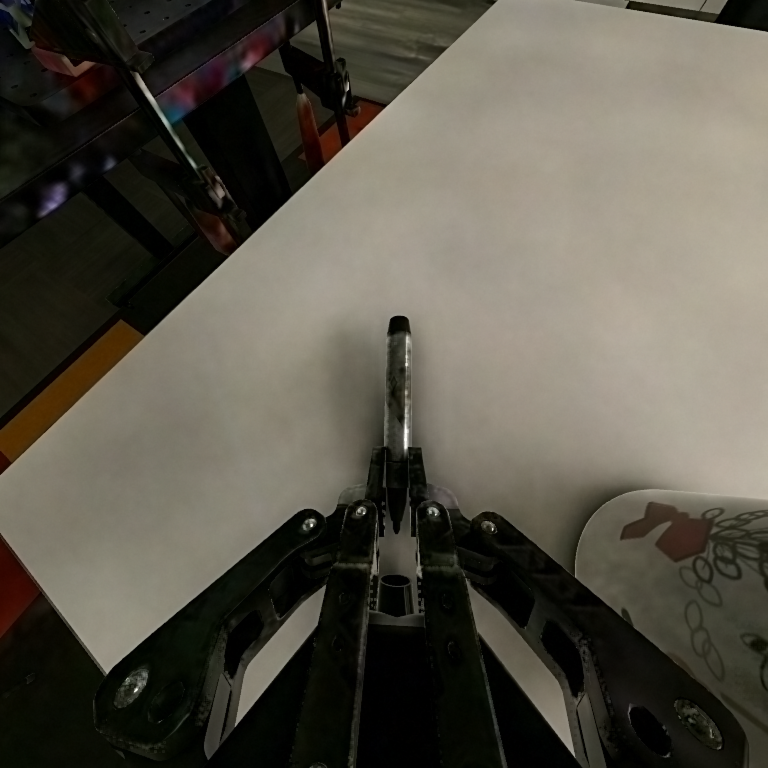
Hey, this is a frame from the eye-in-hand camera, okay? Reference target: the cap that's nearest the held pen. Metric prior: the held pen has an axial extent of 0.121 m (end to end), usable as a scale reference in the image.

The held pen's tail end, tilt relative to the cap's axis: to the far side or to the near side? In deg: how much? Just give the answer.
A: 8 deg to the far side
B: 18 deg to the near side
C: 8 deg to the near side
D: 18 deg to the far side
C

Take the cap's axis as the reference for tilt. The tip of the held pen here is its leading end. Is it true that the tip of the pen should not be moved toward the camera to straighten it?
No

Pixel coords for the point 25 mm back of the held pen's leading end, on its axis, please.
(397, 483)

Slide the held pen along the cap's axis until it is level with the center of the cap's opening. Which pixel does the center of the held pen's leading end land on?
(395, 576)

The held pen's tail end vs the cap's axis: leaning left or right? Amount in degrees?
0 deg

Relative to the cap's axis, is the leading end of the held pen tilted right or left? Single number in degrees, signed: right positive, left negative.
0

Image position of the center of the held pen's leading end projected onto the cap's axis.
(396, 536)

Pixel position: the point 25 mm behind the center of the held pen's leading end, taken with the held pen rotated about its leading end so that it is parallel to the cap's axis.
(397, 482)

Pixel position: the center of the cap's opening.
(395, 580)

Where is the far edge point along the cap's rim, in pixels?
(395, 574)

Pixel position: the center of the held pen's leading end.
(396, 534)

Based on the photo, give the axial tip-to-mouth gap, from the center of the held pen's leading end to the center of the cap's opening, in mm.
18.2

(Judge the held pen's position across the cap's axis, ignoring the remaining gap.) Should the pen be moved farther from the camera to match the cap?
No

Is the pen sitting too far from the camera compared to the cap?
Yes

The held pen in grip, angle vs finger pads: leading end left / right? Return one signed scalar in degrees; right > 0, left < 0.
-1

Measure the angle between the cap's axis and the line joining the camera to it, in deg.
72
